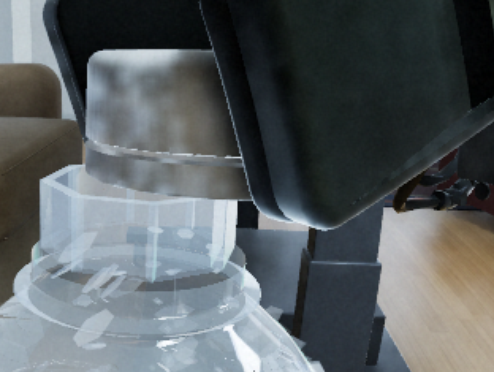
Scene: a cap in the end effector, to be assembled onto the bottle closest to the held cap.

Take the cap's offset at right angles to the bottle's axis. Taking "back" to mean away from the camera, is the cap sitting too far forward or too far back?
too far forward
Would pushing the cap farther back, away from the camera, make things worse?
No
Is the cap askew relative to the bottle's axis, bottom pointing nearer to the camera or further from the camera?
nearer
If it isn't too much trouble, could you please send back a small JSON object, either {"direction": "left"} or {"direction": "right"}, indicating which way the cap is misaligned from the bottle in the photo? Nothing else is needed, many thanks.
{"direction": "right"}
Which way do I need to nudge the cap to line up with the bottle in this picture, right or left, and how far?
Left, 9.1 mm
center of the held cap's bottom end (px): (225,172)
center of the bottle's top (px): (141,179)
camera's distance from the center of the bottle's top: 8.1 cm
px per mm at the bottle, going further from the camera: 2.0
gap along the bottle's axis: 3.1 mm
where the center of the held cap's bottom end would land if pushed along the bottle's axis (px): (224,202)
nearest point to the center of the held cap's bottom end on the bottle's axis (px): (141,152)
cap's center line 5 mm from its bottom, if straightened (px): (227,122)
